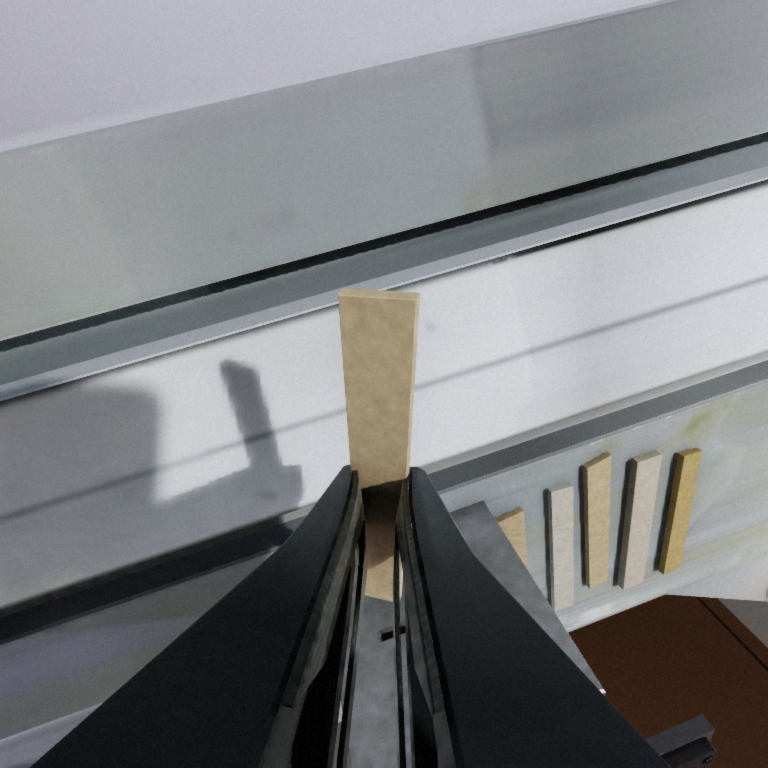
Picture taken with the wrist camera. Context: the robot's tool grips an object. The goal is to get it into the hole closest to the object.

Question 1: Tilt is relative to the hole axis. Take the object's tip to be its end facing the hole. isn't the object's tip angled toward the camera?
no
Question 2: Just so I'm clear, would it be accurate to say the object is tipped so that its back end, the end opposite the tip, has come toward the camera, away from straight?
Yes
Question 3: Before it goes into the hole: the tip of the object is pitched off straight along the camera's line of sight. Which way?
Away from the lens
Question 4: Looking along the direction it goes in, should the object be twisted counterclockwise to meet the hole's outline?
Yes.
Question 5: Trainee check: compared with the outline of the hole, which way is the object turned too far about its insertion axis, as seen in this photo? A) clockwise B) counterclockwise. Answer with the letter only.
A
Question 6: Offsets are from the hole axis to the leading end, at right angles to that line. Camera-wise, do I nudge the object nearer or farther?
farther
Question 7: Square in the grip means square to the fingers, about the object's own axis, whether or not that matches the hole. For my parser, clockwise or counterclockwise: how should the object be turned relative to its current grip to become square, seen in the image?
counterclockwise
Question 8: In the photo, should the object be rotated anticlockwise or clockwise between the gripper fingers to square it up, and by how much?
It should be rotated 14° anticlockwise between the fingers.
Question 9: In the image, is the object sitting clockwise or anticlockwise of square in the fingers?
clockwise
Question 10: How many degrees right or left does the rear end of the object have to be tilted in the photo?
10° left.
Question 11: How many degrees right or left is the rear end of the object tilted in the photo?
10° right.
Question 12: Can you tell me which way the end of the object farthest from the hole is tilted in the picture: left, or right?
Right
